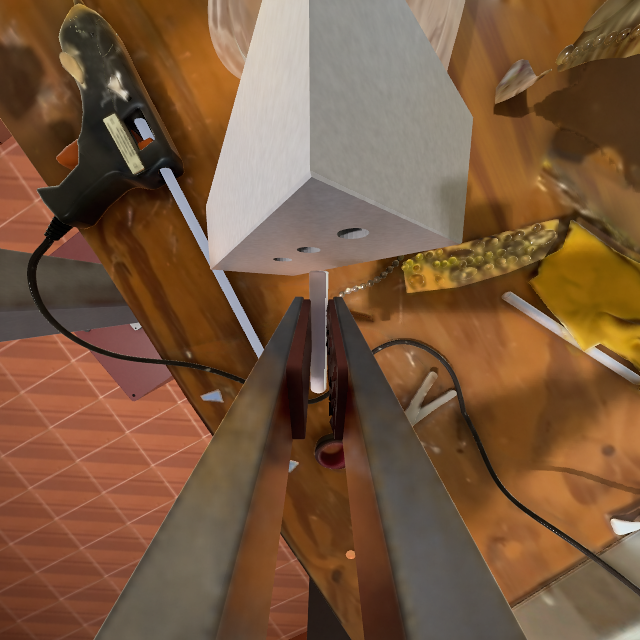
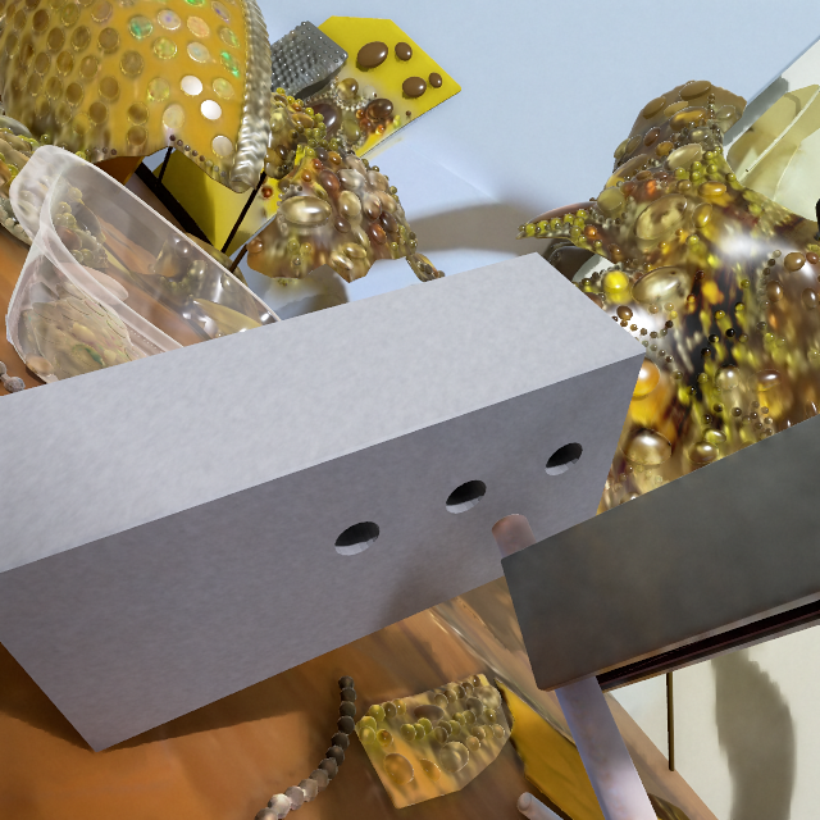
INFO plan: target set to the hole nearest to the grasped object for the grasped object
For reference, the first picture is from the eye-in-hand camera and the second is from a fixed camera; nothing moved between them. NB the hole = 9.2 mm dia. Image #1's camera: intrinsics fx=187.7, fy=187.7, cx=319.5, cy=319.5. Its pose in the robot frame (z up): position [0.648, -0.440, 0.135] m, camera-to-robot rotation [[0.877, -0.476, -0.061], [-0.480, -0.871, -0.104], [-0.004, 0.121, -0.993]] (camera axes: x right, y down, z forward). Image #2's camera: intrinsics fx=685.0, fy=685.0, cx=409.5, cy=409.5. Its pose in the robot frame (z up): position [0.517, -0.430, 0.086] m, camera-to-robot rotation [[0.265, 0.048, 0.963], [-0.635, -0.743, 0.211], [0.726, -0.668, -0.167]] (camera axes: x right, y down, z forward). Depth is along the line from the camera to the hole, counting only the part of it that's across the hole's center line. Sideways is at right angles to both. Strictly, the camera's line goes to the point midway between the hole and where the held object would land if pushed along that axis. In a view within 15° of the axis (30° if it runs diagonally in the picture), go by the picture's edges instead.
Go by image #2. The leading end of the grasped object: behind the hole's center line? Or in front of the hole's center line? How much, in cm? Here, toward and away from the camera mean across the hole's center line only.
0.32 cm behind
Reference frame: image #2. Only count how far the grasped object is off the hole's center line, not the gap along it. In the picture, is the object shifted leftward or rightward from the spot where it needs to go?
It's shifted rightward.
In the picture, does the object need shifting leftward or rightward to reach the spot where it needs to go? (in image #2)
It needs shifting leftward.
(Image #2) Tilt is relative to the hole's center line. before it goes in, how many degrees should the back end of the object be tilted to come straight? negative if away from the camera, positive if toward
+2°
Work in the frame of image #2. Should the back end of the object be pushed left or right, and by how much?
Right, 12°
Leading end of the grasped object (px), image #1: (318, 271)
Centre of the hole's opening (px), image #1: (308, 250)
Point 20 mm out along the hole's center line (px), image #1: (308, 302)
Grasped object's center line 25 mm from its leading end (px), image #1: (318, 332)
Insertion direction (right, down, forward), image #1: [0.00, -0.99, -0.12]
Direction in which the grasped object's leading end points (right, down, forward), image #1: [0.00, -0.95, -0.32]
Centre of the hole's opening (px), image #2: (466, 496)
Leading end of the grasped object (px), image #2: (508, 523)
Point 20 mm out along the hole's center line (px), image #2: (519, 575)
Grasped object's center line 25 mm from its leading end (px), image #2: (559, 646)
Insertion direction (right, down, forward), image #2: [-0.43, -0.63, 0.65]
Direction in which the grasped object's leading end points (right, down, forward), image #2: [-0.27, -0.75, 0.60]
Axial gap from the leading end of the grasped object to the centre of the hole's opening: 0.83 cm
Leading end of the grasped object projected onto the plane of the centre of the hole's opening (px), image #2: (486, 492)
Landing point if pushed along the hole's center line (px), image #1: (318, 248)
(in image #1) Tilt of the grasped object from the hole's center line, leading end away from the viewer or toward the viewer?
Toward
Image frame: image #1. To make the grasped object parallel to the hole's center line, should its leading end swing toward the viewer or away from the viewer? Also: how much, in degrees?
12° away
